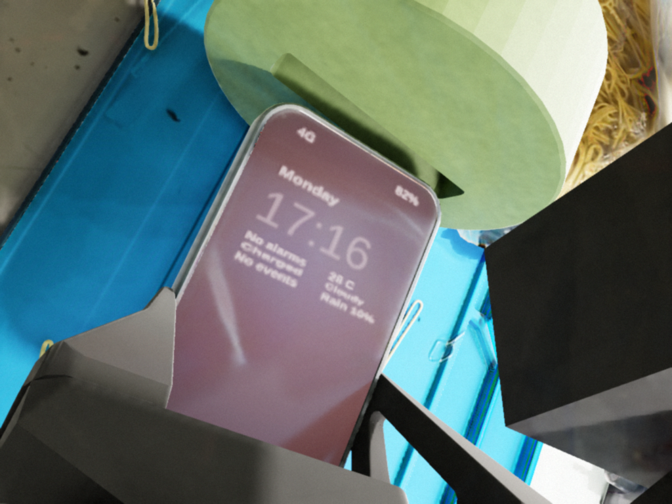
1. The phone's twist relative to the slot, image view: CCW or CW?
CCW

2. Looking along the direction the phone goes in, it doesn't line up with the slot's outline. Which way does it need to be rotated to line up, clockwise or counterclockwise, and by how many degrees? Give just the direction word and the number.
clockwise 2

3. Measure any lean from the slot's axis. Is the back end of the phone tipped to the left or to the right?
right

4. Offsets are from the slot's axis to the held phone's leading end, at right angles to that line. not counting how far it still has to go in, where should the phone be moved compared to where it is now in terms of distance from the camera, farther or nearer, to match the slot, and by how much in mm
nearer, 2.2 mm

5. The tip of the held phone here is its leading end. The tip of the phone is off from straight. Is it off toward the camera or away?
toward

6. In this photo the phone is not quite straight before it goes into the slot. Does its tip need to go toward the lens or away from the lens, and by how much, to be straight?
Away from the lens, 4°

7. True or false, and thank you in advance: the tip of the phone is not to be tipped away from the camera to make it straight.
False
